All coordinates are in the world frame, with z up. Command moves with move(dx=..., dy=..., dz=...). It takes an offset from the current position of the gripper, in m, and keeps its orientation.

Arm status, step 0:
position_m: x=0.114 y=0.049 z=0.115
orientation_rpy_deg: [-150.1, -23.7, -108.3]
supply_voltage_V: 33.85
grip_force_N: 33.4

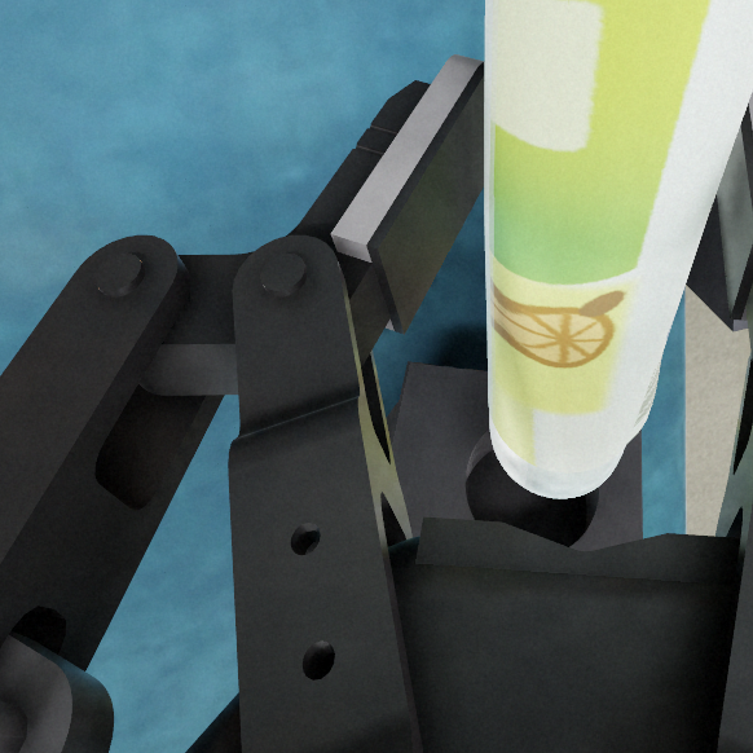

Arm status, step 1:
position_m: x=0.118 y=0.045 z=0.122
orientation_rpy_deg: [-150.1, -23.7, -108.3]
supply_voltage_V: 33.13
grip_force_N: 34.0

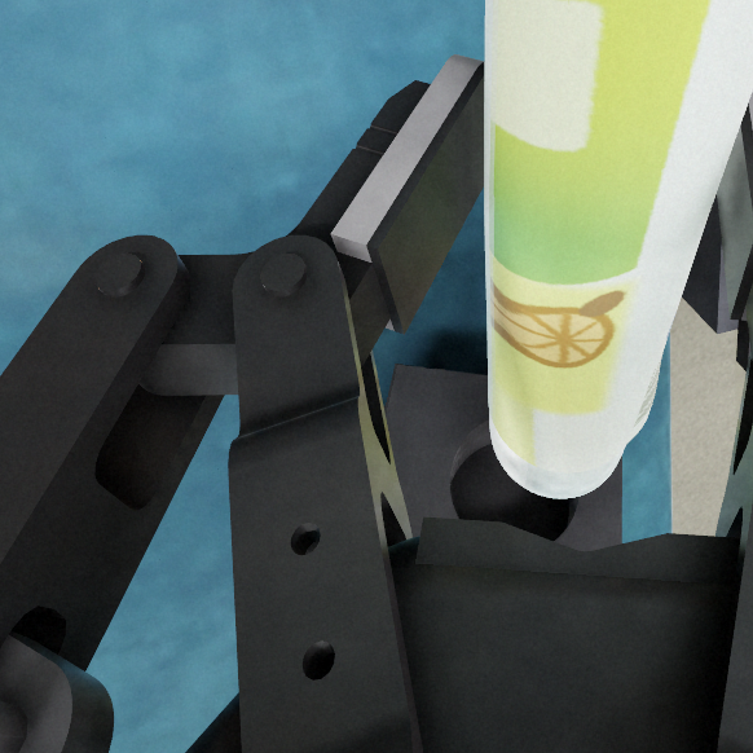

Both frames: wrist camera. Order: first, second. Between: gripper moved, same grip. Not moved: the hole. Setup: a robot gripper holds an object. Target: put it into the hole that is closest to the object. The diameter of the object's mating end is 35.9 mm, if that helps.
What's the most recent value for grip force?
34.0 N
